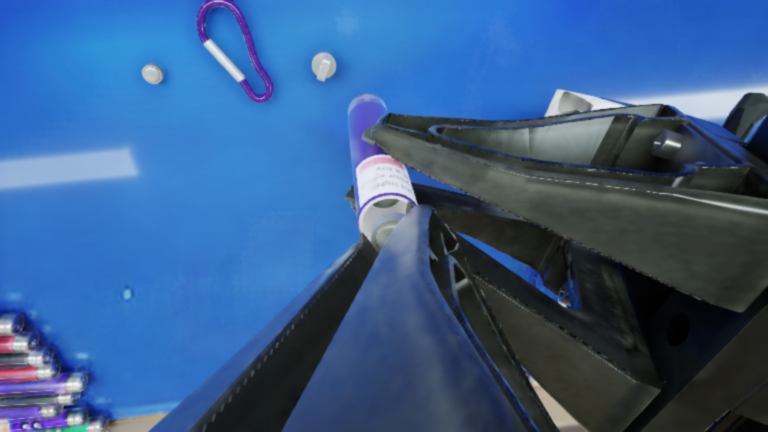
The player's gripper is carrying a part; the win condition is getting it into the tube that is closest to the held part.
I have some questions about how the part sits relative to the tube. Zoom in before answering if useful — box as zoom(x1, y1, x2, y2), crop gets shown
zoom(330, 150, 430, 250)
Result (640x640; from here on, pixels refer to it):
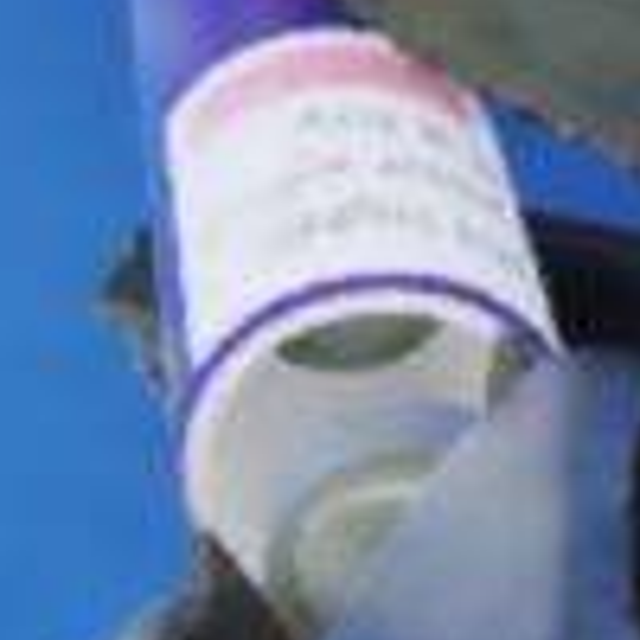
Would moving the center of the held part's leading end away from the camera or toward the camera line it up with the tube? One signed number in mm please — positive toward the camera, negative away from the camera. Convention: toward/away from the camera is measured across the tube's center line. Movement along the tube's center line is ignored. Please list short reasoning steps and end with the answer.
Leading end at (420, 526), tube at (377, 455)
Gap along the axis ≈ 6.5 mm
Pushed straight in, it lands at (393, 408)
Its miss has a component of 42.9 px toward the camera
Scale that way ≈ 26.7 px/mm
Offset = 42.9 / 26.7 = 1.6 mm
So: -1.6
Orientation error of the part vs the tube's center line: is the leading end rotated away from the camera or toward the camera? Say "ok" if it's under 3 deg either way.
Away
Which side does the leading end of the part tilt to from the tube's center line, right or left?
Right
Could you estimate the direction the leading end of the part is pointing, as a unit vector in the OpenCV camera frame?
[0.11, -0.46, 0.88]
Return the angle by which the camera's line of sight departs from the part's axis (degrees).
30 deg
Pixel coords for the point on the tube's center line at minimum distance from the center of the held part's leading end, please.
(402, 575)
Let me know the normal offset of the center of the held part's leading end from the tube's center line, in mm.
1.8 mm
